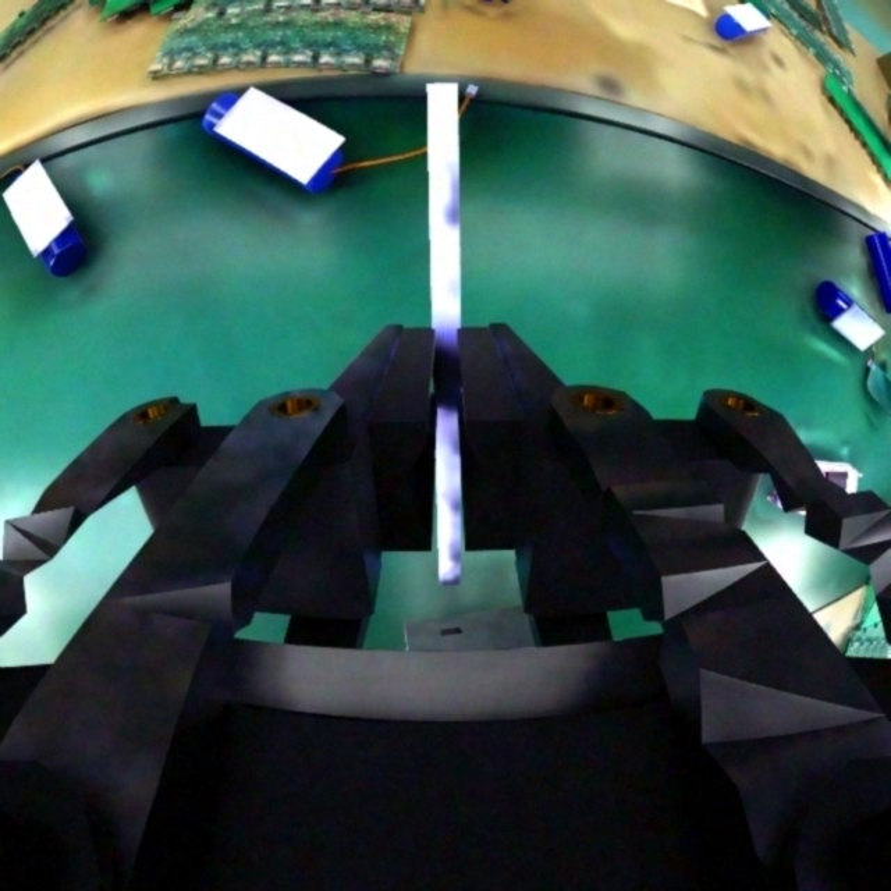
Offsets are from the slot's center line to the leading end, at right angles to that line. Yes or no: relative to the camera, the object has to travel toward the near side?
Yes

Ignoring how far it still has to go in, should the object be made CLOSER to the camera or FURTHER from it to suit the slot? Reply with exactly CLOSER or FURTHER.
CLOSER

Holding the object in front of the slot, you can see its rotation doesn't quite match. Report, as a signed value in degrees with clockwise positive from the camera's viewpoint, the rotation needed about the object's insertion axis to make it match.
-10 degrees

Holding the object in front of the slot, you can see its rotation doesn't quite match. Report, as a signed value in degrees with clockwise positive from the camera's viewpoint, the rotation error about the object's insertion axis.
+10 degrees

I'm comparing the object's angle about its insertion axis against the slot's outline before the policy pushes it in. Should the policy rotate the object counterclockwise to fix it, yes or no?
Yes.
